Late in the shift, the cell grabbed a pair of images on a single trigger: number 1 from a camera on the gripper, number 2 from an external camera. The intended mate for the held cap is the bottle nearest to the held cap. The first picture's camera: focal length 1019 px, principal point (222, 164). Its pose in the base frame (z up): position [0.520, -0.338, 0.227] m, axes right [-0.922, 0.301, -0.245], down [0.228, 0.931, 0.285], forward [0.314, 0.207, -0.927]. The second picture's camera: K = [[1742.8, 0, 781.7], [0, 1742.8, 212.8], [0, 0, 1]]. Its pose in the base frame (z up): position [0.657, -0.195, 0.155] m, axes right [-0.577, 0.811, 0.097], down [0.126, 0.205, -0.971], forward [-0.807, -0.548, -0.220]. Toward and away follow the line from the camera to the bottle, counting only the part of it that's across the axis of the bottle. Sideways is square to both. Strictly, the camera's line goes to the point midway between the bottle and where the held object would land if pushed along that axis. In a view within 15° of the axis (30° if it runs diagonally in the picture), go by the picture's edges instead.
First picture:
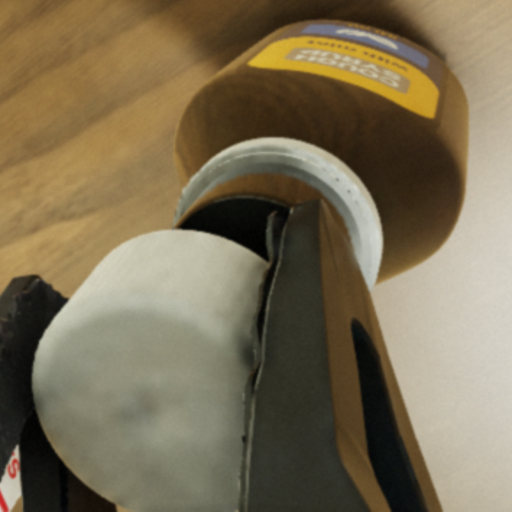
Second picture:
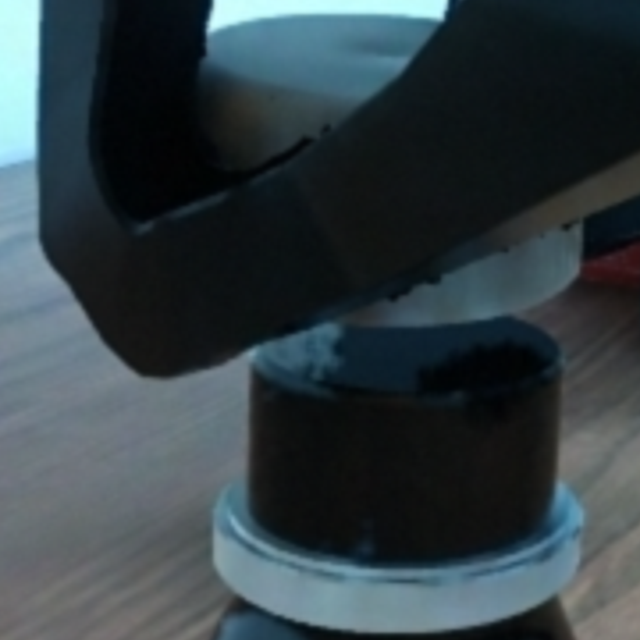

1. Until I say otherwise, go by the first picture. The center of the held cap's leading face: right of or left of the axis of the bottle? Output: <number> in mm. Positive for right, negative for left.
-2.4
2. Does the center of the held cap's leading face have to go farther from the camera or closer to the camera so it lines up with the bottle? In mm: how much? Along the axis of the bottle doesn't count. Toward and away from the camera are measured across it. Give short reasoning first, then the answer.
The first picture: leading end at (196, 342), bottle at (251, 286)
The second picture: leading end at (381, 251), bottle at (411, 342)
Let g be the gap along the axis, d the offset away from the first picture's camera, and s the offset to the right in the first picture
s ≈ -2.4 mm
In the first picture it looks 9.2 mm out along the axis: 0.45 g + 0.89 d + 0.02 s = 9.2
In the second picture it looks 6.9 mm out along the axis: 0.95 g - 0.31 d - 0.01 s = 6.9
Solving: g = 9.1 mm, d = 5.8 mm
Answer: 5.8 mm closer
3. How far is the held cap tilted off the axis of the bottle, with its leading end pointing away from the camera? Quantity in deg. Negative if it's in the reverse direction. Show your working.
If it were straight, the held cap would be seen about 31° from end-on
It's seen about 36° from end-on
Its rear end leans 36 - 31 = 5° farther from the camera, so its leading end points closer to the camera
Answer: -5
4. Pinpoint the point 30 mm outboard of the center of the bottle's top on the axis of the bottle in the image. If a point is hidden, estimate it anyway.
(185, 404)
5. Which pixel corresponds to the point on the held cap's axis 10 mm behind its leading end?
(169, 388)
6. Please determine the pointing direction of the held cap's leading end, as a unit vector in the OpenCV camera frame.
[0.28, -0.36, 0.89]
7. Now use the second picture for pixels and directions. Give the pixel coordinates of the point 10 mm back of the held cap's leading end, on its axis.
(387, 126)
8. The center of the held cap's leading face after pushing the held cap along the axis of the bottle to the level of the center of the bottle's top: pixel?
(376, 363)
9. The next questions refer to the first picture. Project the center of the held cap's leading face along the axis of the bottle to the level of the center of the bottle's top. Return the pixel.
(215, 311)
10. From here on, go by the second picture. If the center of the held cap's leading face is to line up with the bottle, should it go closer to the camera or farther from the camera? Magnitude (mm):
5.6 mm farther
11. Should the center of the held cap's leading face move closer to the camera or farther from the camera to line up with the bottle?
Farther
